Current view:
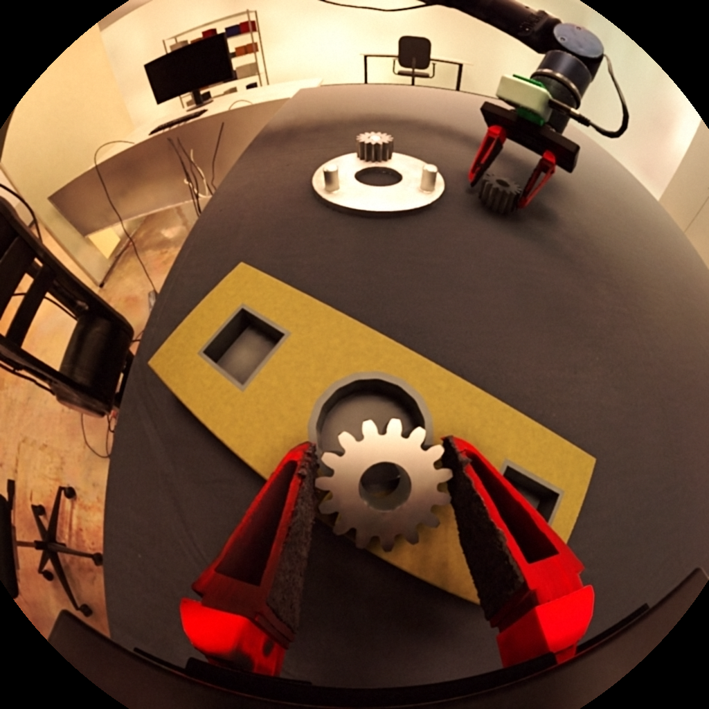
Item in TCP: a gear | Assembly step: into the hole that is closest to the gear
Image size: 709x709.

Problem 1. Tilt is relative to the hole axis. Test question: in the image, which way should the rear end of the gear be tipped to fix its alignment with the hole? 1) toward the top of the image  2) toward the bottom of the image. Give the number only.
1

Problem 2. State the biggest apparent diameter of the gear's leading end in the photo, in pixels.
110

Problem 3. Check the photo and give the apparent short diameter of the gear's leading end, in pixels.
105

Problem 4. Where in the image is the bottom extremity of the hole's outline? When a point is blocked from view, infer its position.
(371,484)

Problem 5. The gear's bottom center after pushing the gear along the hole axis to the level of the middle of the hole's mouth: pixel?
(379,478)

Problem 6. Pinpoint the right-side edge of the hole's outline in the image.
(425,427)

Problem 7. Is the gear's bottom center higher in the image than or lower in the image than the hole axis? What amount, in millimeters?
20.0 mm lower

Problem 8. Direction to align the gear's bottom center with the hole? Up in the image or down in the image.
Up

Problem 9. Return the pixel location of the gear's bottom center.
(380,477)

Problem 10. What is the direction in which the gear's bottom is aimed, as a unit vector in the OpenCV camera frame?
[0.03, 0.31, 0.95]

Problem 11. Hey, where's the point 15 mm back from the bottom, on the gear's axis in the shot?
(382,482)

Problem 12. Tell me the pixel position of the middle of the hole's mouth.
(370,429)
